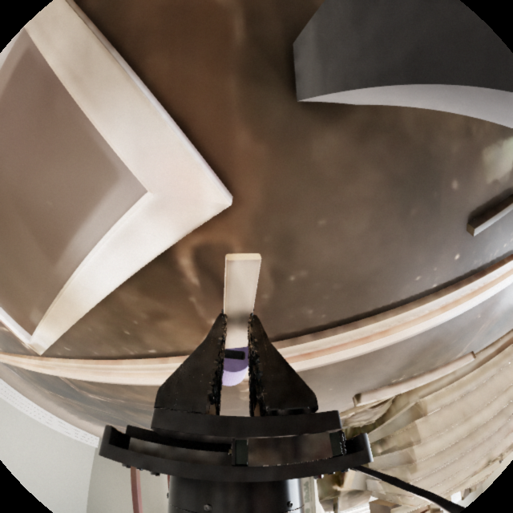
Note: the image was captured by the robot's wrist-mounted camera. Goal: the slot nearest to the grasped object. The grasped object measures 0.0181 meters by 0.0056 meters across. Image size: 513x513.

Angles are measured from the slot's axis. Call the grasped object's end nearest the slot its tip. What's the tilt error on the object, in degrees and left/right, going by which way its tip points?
5° right
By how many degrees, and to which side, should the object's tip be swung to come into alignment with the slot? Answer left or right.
5 degrees, left
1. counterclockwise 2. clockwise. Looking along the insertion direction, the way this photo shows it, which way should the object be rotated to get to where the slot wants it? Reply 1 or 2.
2
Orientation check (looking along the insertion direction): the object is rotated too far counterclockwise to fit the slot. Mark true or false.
True
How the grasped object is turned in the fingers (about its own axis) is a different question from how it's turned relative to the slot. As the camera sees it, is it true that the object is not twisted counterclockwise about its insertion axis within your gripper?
No
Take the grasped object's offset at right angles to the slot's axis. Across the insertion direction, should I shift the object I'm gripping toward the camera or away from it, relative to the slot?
I should shift it away from the camera.
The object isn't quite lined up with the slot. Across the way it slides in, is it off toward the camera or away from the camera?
toward
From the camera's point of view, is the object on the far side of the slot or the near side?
The near side
